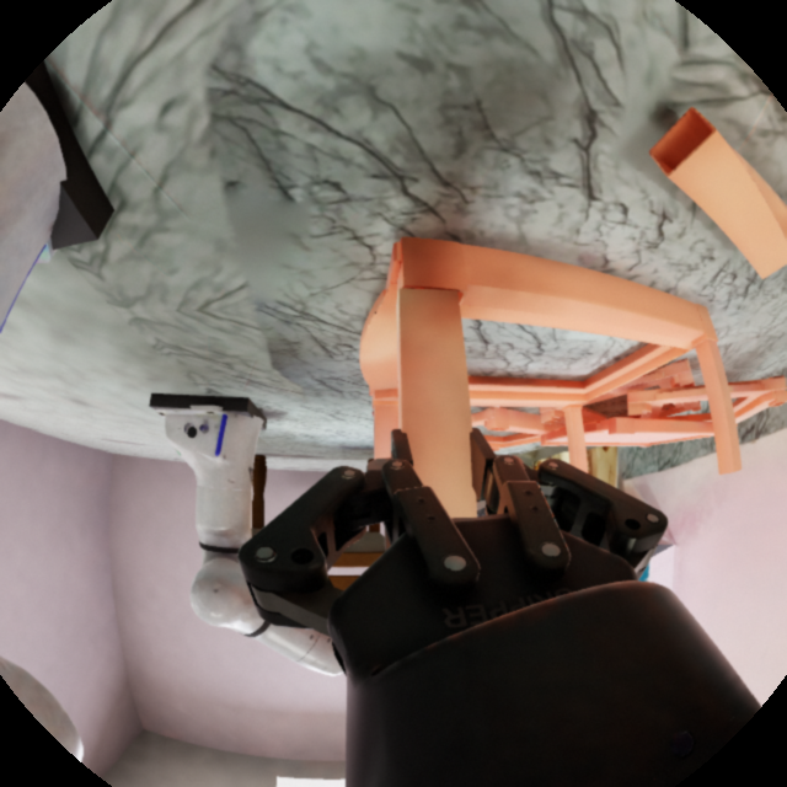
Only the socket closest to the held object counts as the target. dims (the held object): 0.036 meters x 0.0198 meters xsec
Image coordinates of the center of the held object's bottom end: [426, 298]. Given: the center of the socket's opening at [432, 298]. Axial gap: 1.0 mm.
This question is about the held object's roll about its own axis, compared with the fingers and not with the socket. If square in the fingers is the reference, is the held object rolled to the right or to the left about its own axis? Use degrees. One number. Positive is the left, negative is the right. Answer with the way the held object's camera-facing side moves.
0.1
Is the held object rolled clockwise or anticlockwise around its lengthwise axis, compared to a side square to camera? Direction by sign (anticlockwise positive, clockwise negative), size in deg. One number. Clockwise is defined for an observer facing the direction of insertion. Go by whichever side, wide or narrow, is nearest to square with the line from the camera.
-10.4
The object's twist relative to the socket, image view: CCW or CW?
CCW
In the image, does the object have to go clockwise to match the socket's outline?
Yes.
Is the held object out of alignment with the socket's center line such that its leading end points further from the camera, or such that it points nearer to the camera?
Further
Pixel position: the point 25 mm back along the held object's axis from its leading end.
[429, 334]
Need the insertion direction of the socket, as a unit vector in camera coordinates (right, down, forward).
[-0.01, -0.96, 0.29]
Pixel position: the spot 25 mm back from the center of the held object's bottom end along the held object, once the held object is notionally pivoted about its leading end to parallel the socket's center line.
[428, 334]
